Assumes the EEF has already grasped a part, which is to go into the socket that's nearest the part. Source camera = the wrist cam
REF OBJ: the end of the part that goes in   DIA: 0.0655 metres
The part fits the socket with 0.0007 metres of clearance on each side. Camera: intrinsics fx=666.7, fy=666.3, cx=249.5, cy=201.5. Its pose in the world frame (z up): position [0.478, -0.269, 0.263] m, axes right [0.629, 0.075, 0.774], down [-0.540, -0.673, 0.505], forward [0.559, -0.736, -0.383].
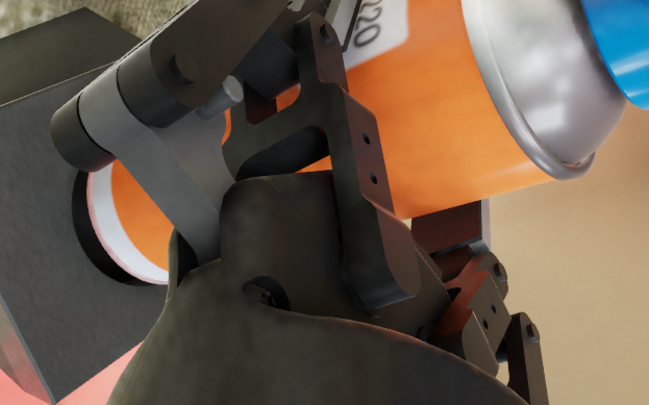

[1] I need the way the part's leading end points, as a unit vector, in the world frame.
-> [-0.19, -0.72, -0.67]

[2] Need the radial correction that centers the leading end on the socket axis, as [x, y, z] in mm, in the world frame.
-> [-0.1, -0.1, 0.0]

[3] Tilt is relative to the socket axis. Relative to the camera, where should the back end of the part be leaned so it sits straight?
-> Toward the camera

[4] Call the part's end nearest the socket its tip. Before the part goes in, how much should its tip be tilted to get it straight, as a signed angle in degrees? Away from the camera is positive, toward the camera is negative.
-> +5.0°

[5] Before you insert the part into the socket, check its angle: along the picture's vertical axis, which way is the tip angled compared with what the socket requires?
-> Down

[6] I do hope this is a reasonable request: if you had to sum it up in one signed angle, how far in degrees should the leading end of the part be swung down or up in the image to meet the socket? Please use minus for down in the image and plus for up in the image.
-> +12.7°
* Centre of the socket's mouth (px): (146, 206)
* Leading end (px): (156, 205)
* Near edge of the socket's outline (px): (71, 208)
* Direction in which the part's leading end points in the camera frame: [-0.69, 0.25, 0.68]
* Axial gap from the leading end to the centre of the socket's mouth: 7.8 mm
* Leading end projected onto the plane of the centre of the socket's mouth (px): (146, 205)
